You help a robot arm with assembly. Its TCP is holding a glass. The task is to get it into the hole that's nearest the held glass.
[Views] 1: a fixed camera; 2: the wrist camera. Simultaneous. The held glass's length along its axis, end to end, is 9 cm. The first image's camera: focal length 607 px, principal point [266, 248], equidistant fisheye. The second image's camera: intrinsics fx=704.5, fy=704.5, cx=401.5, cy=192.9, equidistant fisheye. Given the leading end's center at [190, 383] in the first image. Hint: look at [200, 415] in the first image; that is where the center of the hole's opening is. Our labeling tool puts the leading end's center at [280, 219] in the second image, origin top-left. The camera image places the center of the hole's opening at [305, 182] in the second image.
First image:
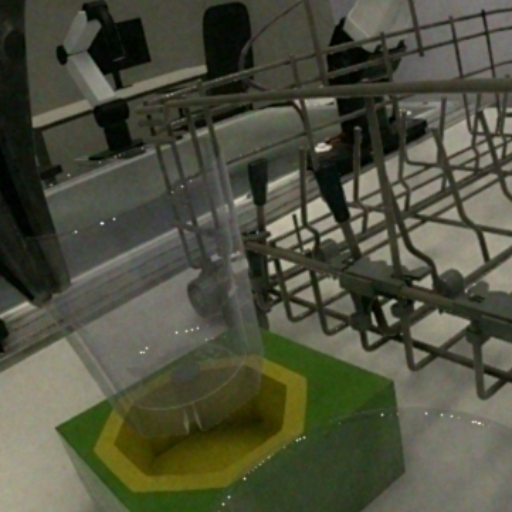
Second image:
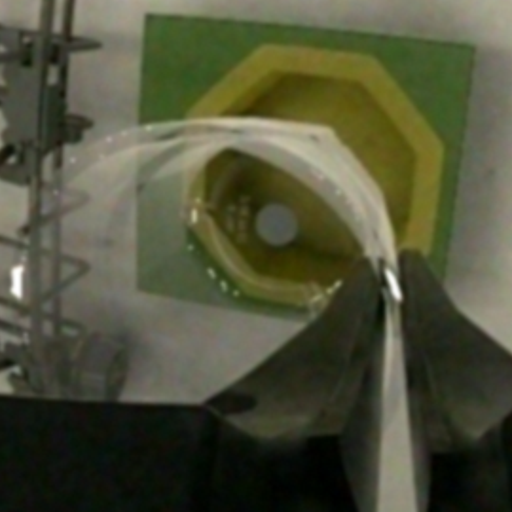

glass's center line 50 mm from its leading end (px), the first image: [146, 280]
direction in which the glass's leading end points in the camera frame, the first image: [0.26, 0.87, 0.42]
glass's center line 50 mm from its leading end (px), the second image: [241, 271]
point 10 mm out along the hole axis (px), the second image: [296, 189]
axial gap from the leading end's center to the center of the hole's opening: 9.1 mm
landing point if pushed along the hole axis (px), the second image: [288, 211]
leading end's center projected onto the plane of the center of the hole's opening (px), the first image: [196, 401]
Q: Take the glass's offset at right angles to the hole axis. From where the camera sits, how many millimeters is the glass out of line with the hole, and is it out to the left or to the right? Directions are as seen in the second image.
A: 5.9 mm, to the left
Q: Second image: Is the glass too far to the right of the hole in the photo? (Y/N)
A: N
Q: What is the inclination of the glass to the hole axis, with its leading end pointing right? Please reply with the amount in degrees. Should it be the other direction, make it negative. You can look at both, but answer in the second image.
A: -5.1
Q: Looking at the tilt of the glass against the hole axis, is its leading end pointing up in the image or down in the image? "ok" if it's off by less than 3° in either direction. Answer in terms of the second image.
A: ok
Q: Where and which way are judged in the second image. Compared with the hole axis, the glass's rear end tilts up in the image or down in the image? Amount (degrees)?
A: up, 0.8°
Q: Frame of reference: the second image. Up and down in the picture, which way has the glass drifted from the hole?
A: Down
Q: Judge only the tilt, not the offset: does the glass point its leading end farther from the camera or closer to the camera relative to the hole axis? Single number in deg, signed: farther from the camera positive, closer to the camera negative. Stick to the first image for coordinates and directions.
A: 3.2
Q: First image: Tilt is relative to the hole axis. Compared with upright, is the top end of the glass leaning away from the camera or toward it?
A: toward
